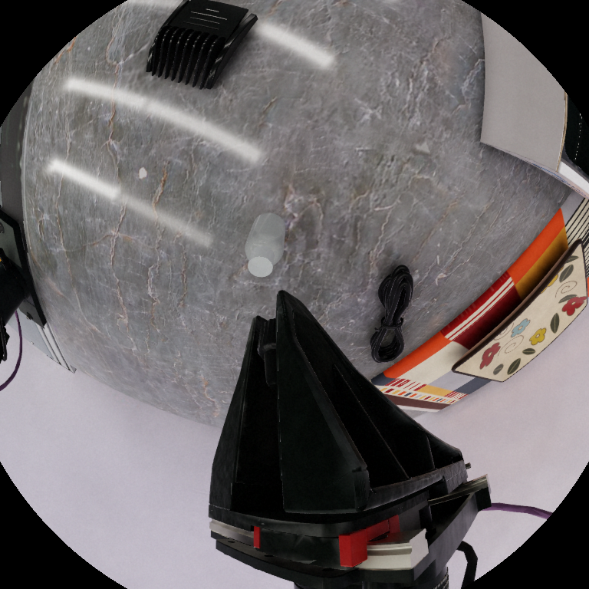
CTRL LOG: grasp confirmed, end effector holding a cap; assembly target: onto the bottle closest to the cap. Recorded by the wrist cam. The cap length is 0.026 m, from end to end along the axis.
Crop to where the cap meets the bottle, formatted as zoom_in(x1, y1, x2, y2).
zoom_in(190, 240, 410, 460)
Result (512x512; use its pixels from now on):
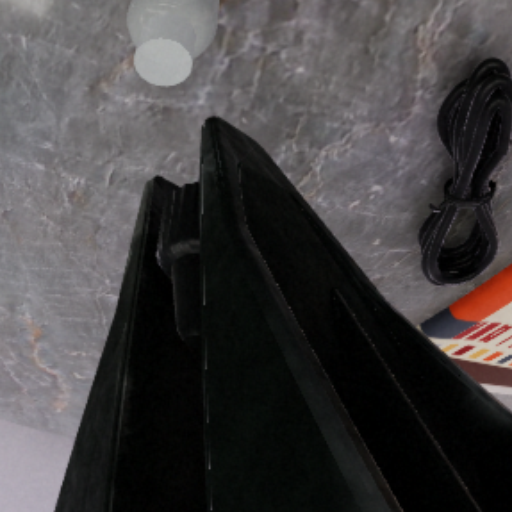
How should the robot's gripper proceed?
Shift the cap 11.6 mm left and 10.6 mm to the near side. Then guide it straight on.
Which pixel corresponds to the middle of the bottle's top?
(162, 62)
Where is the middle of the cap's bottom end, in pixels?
(206, 210)
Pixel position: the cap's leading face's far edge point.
(201, 235)
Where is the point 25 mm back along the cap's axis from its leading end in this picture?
(199, 338)
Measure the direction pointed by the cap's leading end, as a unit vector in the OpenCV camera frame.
[0.00, -0.66, 0.75]
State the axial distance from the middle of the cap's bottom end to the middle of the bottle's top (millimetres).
26.9 mm
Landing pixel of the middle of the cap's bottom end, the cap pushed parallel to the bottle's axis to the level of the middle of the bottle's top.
(213, 111)
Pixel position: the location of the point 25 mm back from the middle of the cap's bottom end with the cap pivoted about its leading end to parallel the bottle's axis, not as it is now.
(198, 339)
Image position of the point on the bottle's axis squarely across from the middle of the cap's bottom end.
(142, 159)
